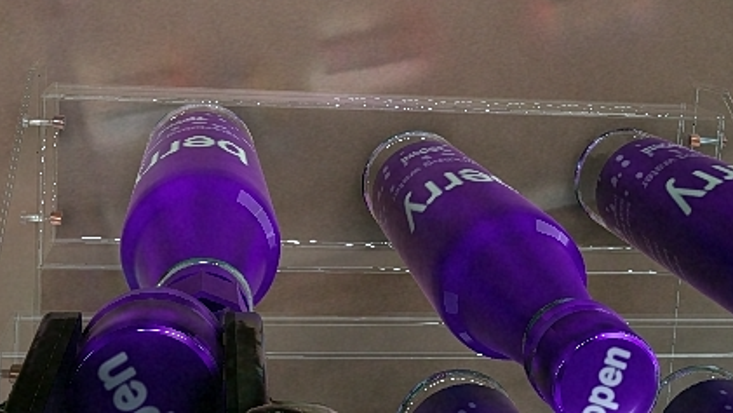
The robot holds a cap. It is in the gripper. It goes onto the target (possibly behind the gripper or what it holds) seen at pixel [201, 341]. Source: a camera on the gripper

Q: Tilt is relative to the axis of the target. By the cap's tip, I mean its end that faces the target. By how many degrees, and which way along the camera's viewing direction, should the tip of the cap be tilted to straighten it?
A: 5° toward the camera

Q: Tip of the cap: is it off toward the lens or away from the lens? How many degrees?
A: Away from the lens, 5°

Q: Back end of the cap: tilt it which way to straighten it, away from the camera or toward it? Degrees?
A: Away from the camera, 5°

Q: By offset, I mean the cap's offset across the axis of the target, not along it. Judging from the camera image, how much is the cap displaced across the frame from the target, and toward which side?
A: 9.8 mm toward the left

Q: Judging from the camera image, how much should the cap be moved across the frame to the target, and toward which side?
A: 9.8 mm toward the right

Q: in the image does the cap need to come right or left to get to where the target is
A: right

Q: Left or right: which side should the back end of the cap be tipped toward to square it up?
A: Right

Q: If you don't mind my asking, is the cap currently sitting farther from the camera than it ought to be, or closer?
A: closer

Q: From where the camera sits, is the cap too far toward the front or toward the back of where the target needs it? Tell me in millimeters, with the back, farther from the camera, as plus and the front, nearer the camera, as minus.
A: -10.7 mm
